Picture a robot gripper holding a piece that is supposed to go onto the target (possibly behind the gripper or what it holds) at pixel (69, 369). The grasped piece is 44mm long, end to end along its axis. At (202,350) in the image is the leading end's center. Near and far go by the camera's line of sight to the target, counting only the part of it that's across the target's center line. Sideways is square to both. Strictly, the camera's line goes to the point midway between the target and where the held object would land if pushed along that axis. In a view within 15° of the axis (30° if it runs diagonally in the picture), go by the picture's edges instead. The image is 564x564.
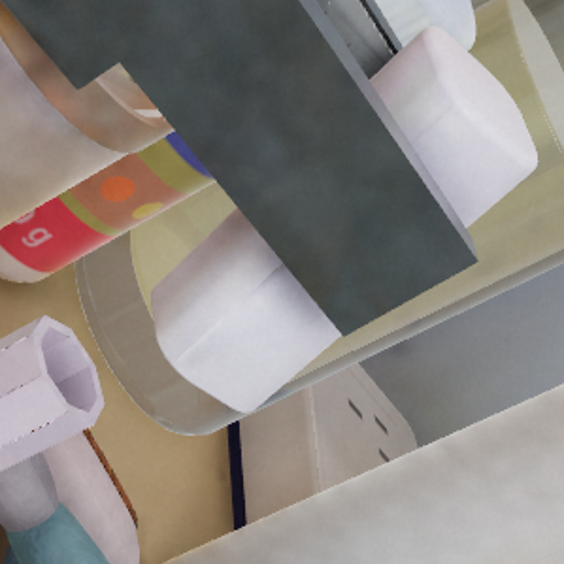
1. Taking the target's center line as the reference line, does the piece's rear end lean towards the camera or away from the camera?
Towards
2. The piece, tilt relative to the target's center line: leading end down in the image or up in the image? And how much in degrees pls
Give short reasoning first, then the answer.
Leading end at (202,350)
30 mm back along its center line: (390,179)
If it were straight, that would be at (429,234)
The difference has a component of 66.4 px up in the image
At about 9.36 px/mm, that's 66.4 / 9.36 = 7.1 mm
Its rear end leans asin(7.1 / 30) = 14° that way, so its leading end points down in the image
Answer: 14° down
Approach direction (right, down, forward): [-0.83, 0.34, 0.43]
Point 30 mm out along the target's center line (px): (280,258)
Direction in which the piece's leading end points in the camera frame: [-0.68, 0.51, 0.52]
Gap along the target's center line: 16.3 mm
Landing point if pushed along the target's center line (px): (91,406)
